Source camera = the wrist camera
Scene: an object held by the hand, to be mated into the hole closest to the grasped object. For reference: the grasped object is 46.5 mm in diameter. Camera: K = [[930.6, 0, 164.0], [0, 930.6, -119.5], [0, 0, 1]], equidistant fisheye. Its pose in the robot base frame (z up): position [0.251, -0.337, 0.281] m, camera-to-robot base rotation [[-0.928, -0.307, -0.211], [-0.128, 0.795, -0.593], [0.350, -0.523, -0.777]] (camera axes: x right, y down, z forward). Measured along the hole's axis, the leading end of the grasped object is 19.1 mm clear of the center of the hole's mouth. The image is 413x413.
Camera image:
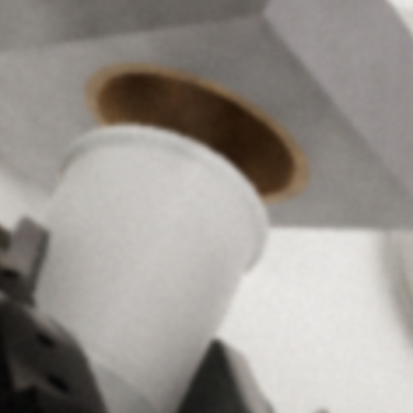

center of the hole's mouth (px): (194, 139)
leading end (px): (162, 206)
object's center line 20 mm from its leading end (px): (127, 276)
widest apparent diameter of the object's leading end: 220 px
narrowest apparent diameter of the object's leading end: 136 px
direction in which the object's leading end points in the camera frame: [0.34, -0.44, 0.83]
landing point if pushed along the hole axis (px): (197, 134)
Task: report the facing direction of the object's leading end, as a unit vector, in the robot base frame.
[-0.35, -0.89, -0.29]
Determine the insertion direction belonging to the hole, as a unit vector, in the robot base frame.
[-0.30, -0.95, 0.00]
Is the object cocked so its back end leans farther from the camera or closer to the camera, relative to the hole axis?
closer
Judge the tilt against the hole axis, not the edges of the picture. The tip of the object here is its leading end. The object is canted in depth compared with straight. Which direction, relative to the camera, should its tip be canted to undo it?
Toward the camera
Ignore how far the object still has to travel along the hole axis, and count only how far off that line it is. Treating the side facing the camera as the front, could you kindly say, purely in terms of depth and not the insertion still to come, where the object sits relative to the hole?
In front of it
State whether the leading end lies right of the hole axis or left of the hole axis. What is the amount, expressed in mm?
0.2 mm right
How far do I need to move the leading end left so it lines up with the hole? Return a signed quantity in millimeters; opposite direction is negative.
+0.2
